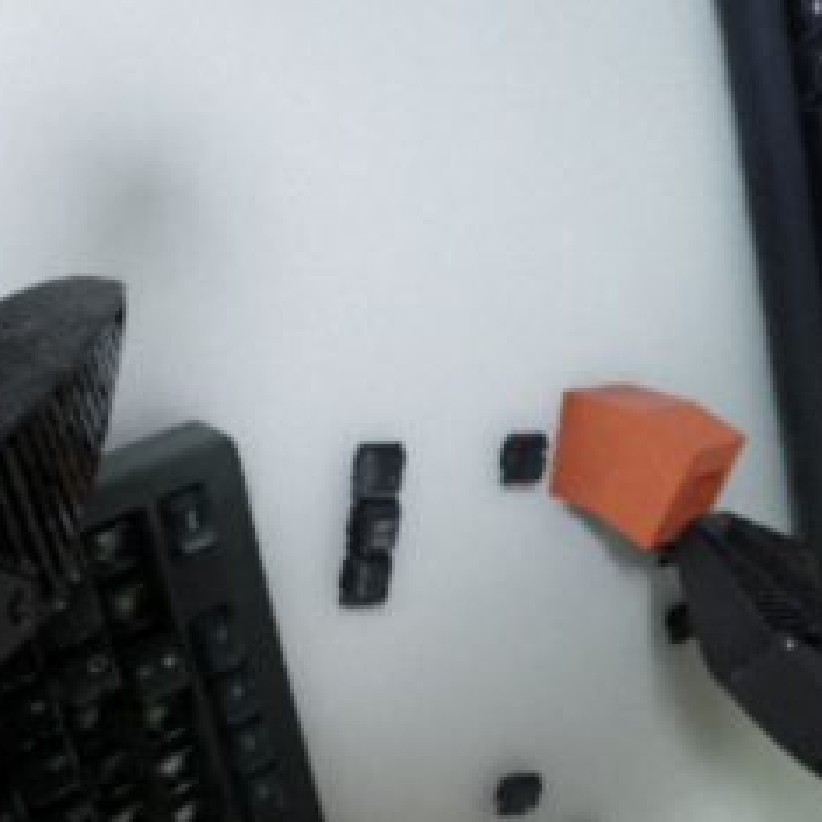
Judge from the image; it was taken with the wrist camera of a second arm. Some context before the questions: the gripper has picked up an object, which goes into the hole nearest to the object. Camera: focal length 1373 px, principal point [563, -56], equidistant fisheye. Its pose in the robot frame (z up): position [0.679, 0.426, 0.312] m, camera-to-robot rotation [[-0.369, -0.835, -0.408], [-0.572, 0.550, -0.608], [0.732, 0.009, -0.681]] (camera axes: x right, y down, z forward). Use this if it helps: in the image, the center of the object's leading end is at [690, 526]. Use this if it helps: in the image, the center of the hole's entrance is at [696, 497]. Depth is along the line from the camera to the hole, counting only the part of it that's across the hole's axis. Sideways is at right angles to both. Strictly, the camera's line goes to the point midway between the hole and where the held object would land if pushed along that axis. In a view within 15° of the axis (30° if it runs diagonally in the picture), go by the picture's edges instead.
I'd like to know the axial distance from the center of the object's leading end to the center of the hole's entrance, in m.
0.003

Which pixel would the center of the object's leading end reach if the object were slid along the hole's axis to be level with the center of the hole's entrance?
[683, 521]

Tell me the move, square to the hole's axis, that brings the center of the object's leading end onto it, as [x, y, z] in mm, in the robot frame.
[6.3, -7.5, 3.2]

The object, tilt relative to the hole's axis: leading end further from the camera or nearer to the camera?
Nearer

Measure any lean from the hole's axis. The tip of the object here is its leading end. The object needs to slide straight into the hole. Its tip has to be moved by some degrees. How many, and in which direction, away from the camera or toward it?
7.6 degrees, away from the camera.

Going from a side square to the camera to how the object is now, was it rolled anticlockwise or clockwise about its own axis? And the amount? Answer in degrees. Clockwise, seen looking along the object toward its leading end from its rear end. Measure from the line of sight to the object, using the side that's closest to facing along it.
Unclear from this view: somewhere between 2.0° anticlockwise and 33.0° anticlockwise. I'd look again from closer, or from another side.

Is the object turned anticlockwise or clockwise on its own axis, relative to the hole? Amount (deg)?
Unclear from this view: somewhere between 31.0° clockwise and 0.0°. I'd look again from closer, or from another side.

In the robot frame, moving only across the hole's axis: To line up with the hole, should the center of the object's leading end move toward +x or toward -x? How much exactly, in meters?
Can't tell exactly from this view: probably between 0.001 m +x and 0.012 m +x. I'd look again from closer, or from another side.

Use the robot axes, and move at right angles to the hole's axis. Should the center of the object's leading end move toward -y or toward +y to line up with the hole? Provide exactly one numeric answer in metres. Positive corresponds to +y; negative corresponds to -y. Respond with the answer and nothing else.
-0.008
